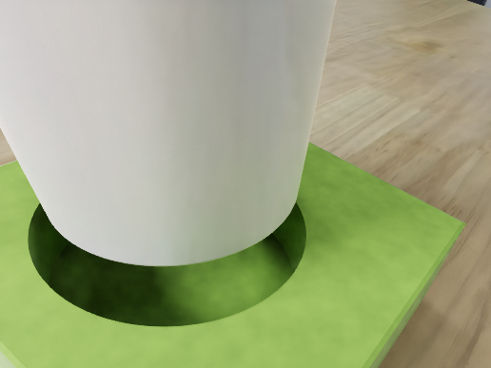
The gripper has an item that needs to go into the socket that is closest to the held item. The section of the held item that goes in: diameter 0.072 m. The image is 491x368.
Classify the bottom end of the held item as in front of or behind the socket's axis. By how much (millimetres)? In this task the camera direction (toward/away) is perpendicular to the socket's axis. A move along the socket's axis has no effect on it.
9.3 mm behind

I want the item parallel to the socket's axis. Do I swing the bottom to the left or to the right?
Left

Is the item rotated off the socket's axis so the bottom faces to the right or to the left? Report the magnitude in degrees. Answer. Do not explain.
5° right

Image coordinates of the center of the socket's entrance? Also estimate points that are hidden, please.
[178, 217]

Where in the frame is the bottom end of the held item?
[179, 183]

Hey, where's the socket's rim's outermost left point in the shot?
[30, 219]

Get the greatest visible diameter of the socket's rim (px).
278

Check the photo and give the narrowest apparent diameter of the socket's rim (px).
178

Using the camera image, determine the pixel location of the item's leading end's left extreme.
[48, 190]

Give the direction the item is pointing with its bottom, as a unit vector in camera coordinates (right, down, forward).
[-0.10, 0.75, 0.66]

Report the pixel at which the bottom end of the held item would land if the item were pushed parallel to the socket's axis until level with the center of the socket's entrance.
[180, 197]
